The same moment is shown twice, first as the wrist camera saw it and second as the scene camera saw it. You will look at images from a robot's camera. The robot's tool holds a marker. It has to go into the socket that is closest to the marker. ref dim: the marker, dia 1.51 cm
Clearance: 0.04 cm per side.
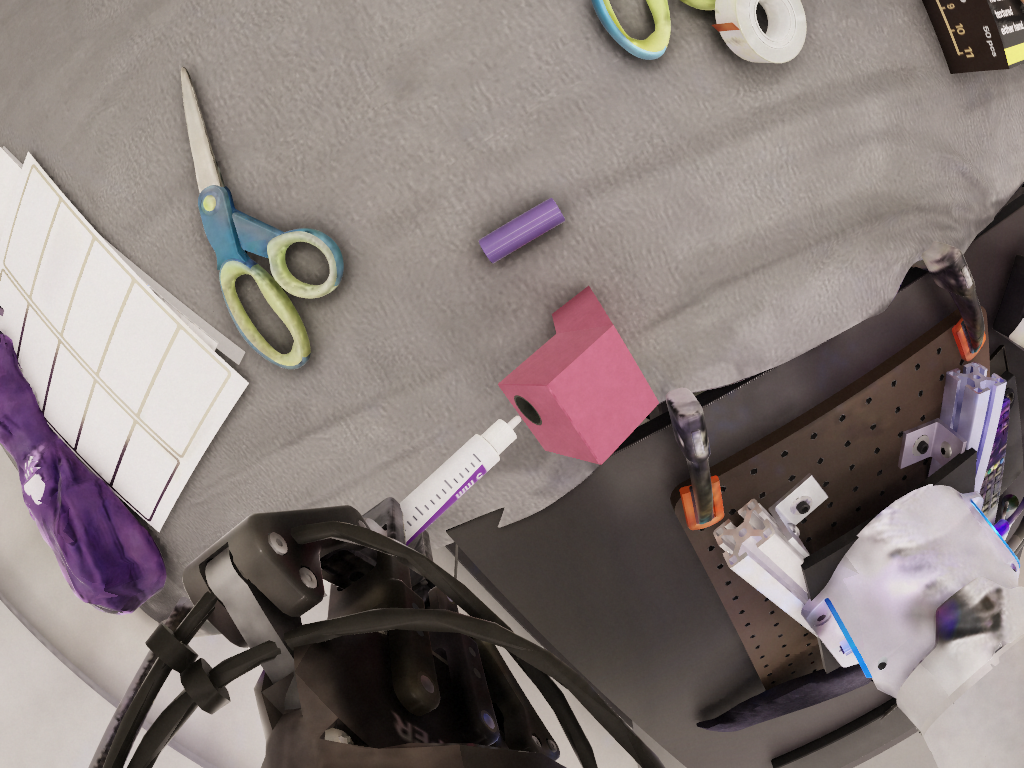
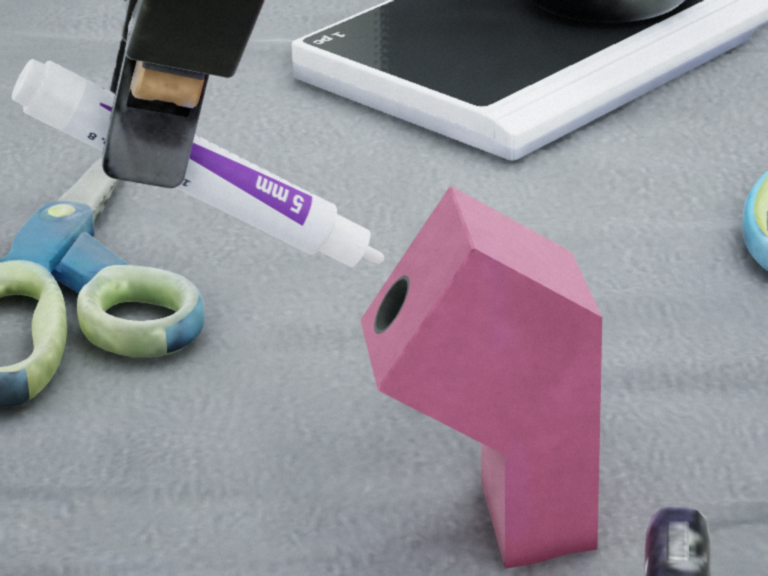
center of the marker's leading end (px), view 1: (520, 416)
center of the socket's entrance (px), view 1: (527, 410)
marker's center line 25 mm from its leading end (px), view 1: (478, 455)
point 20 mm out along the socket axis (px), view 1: (496, 438)
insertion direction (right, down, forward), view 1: [0.71, -0.62, 0.33]
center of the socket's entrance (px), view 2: (391, 304)
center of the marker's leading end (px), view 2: (383, 260)
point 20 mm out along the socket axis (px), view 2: (330, 272)
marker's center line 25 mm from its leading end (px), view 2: (306, 221)
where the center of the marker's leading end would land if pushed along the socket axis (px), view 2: (407, 273)
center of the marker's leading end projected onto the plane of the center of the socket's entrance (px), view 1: (532, 405)
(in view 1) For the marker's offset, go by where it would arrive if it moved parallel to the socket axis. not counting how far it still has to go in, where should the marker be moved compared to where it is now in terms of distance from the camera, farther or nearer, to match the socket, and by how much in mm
farther, 9.8 mm
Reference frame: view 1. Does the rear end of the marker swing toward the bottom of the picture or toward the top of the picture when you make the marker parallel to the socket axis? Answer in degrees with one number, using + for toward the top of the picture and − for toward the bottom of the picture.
1
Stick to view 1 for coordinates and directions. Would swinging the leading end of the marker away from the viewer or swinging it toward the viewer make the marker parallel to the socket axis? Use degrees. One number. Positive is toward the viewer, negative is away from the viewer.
-1
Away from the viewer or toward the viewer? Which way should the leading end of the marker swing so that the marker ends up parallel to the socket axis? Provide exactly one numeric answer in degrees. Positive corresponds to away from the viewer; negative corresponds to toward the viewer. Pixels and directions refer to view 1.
1
